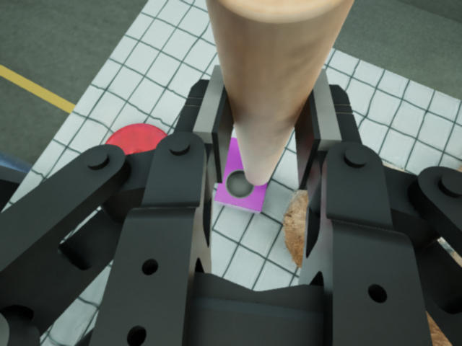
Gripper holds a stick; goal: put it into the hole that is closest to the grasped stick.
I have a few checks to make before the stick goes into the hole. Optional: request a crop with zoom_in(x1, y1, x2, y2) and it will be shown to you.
zoom_in(200, 120, 300, 220)
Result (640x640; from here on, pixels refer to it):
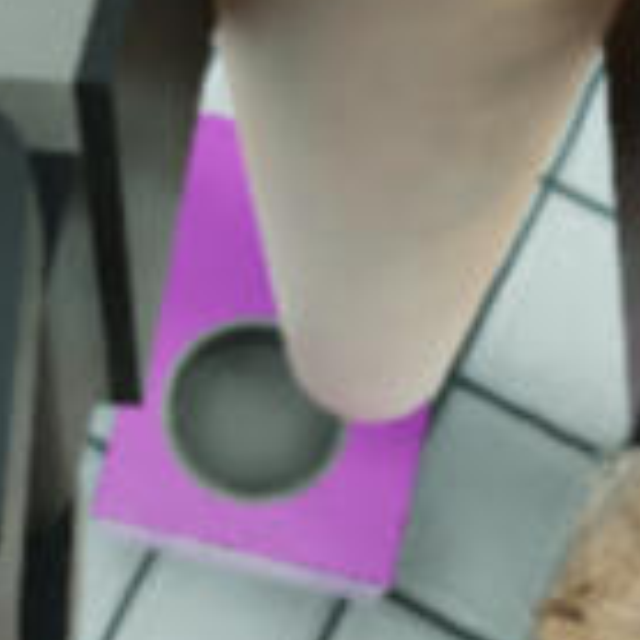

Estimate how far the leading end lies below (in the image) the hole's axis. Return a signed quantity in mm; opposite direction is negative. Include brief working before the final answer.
Leading end at [370, 340], hole at [255, 409]
Gap along the axis ≈ 25.3 mm
Pushed straight in, it lands at [356, 372]
Its miss has a component of 37.3 px up in the image
Scale that way ≈ 5.43 px/mm
Offset = 37.3 / 5.43 = 6.9 mm
Answer: -6.9

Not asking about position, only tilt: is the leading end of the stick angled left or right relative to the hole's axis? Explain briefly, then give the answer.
Leading end at [370, 340]
50 mm back along its center line: [376, 284]
If it were straight, that would be at [406, 256]
The difference has a component of 30.4 px left
At about 7.35 px/mm, that's 30.4 / 7.35 = 4.1 mm
Its upper end leans asin(4.1 / 50) = 5° that way, so its leading end points right
Answer: right

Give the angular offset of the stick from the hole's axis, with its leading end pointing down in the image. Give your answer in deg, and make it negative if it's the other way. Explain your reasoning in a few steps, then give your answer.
Leading end at [370, 340]
50 mm back along its center line: [376, 284]
If it were straight, that would be at [406, 256]
The difference has a component of 27.5 px down in the image
At about 7.08 px/mm, that's 27.5 / 7.08 = 3.9 mm
Its upper end leans asin(3.9 / 50) = 4° that way, so its leading end points up in the image
Answer: -4

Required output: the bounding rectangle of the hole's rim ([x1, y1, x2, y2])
[168, 325, 342, 496]

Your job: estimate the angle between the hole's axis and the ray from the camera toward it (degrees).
11 degrees

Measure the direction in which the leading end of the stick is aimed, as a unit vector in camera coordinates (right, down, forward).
[0.09, 0.15, 0.98]

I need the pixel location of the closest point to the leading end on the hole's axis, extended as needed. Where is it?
[260, 380]
